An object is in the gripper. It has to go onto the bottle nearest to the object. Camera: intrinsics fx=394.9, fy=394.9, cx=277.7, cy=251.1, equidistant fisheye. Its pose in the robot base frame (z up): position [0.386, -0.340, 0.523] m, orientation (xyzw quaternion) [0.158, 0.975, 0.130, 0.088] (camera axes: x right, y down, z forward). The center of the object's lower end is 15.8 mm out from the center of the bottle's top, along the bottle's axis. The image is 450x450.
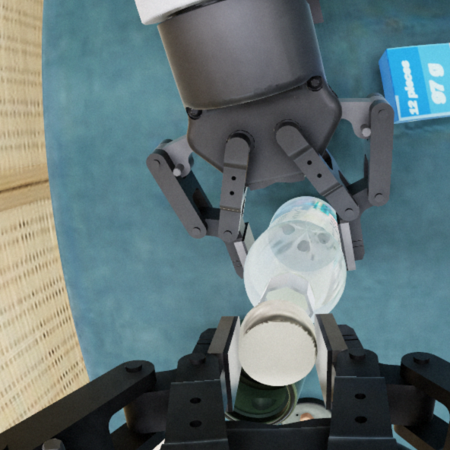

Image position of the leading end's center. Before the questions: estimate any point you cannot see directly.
(277, 332)
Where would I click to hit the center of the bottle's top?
(285, 310)
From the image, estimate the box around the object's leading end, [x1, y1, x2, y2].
[241, 299, 312, 362]
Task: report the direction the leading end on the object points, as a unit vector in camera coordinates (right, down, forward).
[-0.02, -0.27, 0.96]
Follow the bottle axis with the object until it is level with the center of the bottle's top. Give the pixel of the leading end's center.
(281, 315)
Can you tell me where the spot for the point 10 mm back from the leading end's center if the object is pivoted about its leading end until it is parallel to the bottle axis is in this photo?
(273, 343)
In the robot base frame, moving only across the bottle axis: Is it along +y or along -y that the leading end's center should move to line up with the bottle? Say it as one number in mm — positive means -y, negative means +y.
2
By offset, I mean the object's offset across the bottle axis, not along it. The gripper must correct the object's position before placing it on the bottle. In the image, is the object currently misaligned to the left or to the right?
To the left
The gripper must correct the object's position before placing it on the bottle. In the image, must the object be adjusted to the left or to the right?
To the right
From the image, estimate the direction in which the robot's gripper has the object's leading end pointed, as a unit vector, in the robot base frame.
[0.14, -0.04, -0.99]
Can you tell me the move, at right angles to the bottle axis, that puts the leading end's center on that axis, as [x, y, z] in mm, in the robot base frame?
[-2.3, -2.2, 0.0]
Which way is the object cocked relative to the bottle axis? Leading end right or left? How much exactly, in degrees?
8° left
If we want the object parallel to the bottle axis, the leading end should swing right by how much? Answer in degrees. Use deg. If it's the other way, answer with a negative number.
8
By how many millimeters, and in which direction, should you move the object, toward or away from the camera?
3 mm toward the camera
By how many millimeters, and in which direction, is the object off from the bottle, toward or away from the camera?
3 mm away from the camera
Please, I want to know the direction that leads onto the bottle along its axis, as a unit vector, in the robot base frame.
[0.00, 0.00, -1.00]
